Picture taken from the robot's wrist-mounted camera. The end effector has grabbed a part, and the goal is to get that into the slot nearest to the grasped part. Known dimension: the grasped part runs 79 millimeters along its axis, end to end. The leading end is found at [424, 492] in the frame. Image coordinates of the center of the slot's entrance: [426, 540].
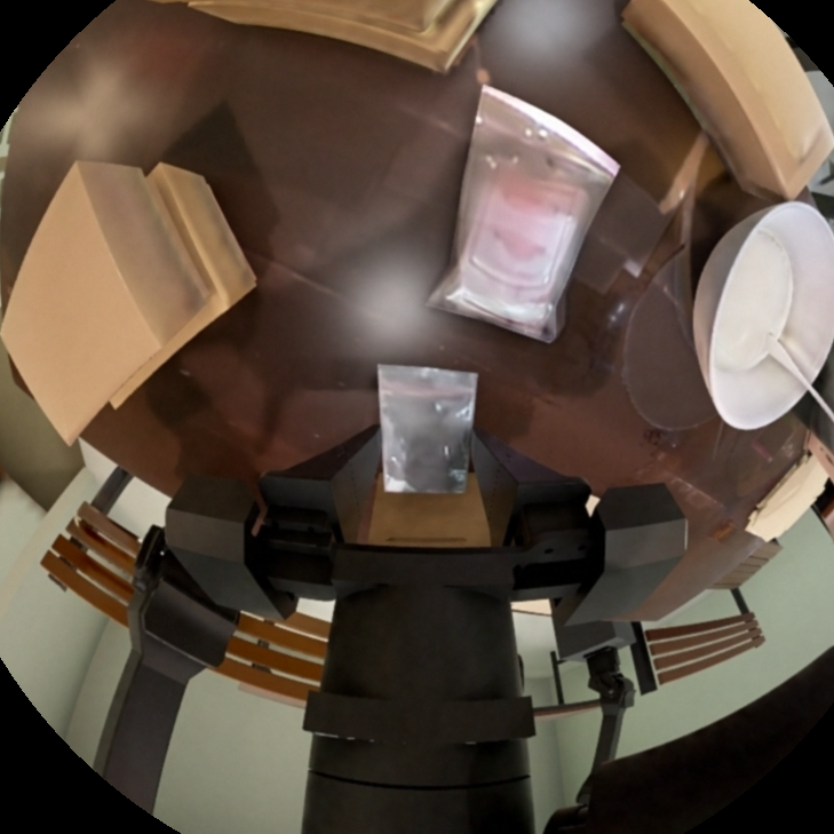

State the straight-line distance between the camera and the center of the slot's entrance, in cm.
21.8 cm

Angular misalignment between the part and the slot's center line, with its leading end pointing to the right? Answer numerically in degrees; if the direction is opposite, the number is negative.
-1

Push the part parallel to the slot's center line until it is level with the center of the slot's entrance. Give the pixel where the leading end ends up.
[425, 519]

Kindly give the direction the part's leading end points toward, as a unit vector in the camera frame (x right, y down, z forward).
[-0.01, 0.92, 0.40]

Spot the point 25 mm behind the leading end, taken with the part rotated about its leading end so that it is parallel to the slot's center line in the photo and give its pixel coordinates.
[423, 462]

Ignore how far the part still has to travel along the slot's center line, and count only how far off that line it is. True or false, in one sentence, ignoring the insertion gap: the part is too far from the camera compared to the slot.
True, it is too far from the camera.

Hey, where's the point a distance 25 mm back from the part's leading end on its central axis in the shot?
[424, 458]

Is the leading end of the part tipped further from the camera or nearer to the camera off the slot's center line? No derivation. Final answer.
nearer

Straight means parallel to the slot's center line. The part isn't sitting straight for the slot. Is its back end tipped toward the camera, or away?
Away

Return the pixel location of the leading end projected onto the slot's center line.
[425, 514]
